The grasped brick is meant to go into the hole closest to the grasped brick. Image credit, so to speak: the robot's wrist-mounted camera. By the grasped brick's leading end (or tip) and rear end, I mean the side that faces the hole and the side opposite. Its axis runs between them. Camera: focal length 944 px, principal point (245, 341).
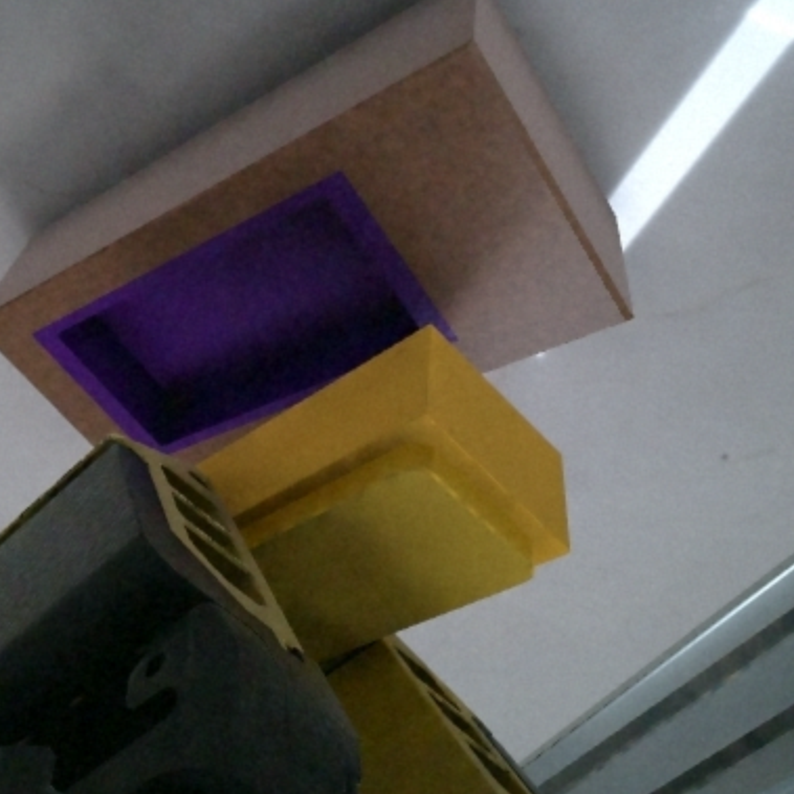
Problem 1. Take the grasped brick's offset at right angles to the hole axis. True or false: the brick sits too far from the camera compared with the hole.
False
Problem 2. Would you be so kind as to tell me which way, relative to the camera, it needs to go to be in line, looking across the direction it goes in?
Away from the camera
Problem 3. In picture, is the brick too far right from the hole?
Yes
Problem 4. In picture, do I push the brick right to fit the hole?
No
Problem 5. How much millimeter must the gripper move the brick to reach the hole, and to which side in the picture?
25.1 mm to the left
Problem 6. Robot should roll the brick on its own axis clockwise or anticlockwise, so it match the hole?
clockwise
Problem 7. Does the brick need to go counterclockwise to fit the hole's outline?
No
